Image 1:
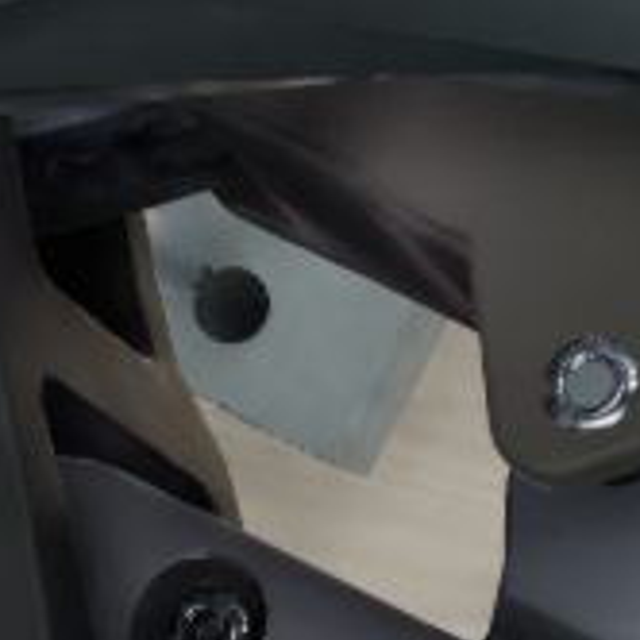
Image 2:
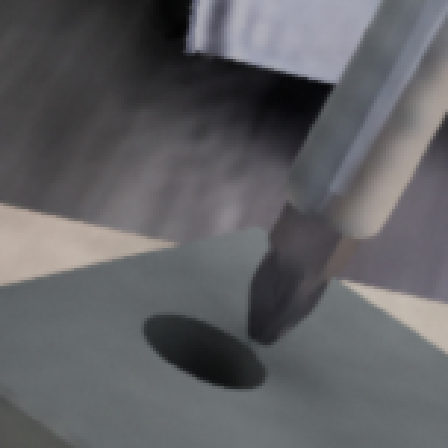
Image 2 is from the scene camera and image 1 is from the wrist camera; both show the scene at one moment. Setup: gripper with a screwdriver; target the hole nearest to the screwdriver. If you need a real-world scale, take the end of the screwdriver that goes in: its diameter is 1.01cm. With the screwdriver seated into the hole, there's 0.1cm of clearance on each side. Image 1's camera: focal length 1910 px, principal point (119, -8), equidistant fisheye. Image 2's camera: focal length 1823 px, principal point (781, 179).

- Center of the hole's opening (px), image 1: (231, 305)
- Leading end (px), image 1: (202, 277)
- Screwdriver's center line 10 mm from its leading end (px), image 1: (181, 266)
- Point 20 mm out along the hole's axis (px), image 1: (201, 285)
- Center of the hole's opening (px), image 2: (205, 351)
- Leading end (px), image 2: (258, 339)
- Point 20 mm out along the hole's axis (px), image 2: (305, 167)
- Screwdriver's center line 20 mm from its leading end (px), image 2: (359, 156)
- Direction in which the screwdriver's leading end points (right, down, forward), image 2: [-0.50, 0.86, 0.10]
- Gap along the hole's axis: 1 mm
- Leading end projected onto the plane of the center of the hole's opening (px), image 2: (252, 350)
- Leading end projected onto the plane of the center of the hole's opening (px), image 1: (204, 278)

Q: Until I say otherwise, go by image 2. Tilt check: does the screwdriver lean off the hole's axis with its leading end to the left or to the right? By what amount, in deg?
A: 0°

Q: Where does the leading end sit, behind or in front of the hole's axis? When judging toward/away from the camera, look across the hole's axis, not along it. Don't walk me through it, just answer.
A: Behind

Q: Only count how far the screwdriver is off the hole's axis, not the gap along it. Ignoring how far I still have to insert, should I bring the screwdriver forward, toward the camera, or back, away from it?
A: I should bring it forward.

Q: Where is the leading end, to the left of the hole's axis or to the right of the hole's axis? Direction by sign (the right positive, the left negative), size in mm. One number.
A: 4

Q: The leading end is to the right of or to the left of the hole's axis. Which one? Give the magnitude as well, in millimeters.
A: 4 mm right

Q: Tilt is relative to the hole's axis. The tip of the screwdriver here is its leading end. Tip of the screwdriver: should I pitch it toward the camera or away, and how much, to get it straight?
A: Away, 5°

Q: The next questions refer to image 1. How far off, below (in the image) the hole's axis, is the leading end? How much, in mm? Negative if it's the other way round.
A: -4

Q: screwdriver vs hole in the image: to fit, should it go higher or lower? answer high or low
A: low

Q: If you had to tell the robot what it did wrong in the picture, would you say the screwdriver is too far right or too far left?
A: I'd say it's too far left.

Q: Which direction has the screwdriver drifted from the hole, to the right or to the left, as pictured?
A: It has drifted to the left.
